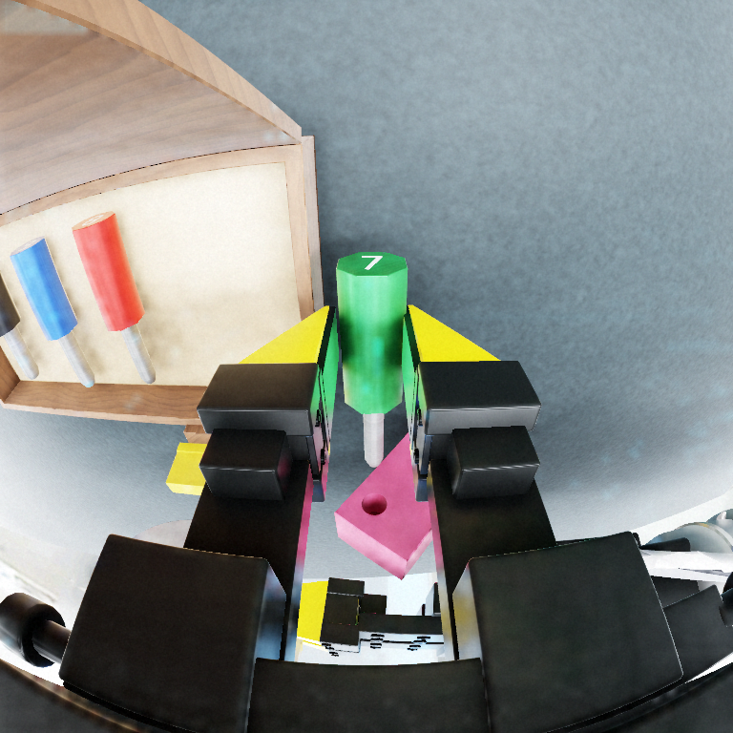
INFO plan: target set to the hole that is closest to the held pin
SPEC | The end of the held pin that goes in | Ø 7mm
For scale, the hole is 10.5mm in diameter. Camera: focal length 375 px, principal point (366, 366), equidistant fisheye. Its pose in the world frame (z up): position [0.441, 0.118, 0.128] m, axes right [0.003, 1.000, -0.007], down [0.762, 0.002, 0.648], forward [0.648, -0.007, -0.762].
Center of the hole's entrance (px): (374, 504)
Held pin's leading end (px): (373, 463)
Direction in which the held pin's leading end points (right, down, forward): [0.02, 0.81, 0.59]
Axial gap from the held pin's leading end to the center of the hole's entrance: 16.9 mm
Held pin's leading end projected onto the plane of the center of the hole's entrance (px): (373, 485)
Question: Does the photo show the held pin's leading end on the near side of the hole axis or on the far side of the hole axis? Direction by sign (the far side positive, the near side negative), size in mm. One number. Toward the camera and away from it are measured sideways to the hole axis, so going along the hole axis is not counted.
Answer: +8.9
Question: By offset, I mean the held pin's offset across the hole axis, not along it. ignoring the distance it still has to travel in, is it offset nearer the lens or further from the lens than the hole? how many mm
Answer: further from the lens, 8.9 mm
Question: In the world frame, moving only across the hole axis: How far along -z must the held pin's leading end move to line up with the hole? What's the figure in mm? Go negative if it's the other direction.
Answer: -8.9
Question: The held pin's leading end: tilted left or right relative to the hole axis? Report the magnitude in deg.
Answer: 1 deg right
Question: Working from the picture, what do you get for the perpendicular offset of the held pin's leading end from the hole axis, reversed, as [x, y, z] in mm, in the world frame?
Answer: [0.0, 0.3, 8.9]
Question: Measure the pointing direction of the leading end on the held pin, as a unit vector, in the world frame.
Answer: [1.00, 0.02, 0.07]
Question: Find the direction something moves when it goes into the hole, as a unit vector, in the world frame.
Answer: [1.00, 0.00, 0.00]
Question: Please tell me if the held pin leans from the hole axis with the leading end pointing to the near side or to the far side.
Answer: Near side
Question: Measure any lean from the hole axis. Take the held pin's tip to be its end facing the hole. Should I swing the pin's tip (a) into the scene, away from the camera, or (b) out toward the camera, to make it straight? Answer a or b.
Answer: a
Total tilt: 4 deg
